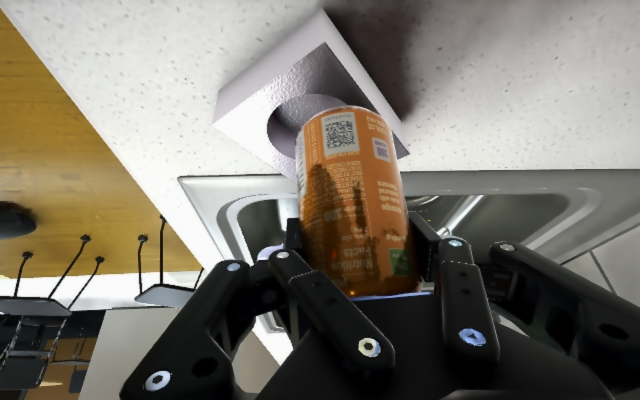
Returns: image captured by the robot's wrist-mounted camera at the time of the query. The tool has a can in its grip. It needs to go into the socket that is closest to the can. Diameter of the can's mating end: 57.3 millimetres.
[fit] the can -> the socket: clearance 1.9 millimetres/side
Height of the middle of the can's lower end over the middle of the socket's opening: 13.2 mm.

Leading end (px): (341, 130)
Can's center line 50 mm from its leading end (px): (351, 206)
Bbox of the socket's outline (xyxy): [266, 94, 358, 161]
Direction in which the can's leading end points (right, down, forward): [-0.07, -0.91, 0.40]
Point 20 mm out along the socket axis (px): (314, 155)
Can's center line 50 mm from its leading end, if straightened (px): (349, 199)
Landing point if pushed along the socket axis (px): (339, 115)
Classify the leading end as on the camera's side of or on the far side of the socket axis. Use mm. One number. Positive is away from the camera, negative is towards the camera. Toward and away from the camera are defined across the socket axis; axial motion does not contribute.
-12.1
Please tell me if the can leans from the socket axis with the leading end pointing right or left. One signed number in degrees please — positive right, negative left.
-1
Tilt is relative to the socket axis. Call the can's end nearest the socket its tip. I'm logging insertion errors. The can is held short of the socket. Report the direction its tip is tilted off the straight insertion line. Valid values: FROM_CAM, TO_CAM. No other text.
TO_CAM
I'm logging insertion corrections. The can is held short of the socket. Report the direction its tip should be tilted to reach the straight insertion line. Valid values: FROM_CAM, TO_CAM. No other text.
FROM_CAM
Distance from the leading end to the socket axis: 21.8 mm
